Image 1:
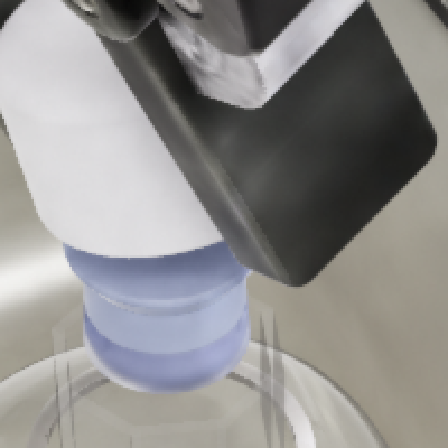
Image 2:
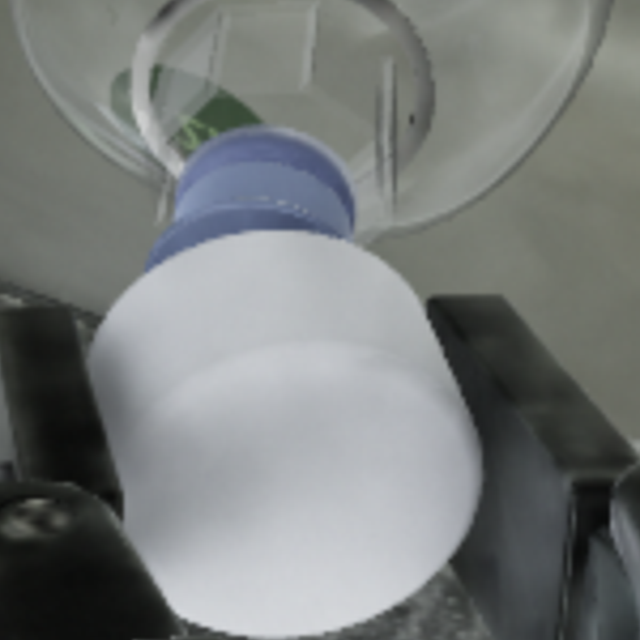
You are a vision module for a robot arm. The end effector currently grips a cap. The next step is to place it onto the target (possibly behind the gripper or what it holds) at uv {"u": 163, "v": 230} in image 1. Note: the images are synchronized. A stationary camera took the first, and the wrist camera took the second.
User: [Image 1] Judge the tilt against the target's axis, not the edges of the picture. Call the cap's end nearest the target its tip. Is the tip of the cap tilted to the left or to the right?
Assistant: The tip is tilted to the right.

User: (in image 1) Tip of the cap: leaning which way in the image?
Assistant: Right

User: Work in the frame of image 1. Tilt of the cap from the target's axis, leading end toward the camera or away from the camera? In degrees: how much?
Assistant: Toward, 7.6°

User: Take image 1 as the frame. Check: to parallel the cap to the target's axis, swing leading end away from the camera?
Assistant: Yes

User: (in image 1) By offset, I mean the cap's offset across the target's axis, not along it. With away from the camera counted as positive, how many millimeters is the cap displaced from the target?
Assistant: 3.6 mm

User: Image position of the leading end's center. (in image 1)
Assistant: (186, 160)

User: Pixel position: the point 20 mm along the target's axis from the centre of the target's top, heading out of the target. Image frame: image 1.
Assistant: (157, 81)

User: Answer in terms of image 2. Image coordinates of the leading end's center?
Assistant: (257, 377)

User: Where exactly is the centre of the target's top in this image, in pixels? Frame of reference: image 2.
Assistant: (254, 295)

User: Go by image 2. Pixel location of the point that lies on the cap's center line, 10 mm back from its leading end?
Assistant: (279, 447)

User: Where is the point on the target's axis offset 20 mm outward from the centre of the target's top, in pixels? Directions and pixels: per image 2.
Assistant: (234, 447)

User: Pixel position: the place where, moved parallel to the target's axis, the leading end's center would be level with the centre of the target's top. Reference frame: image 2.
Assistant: (262, 332)

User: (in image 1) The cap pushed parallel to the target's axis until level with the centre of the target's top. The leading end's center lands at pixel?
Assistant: (187, 206)
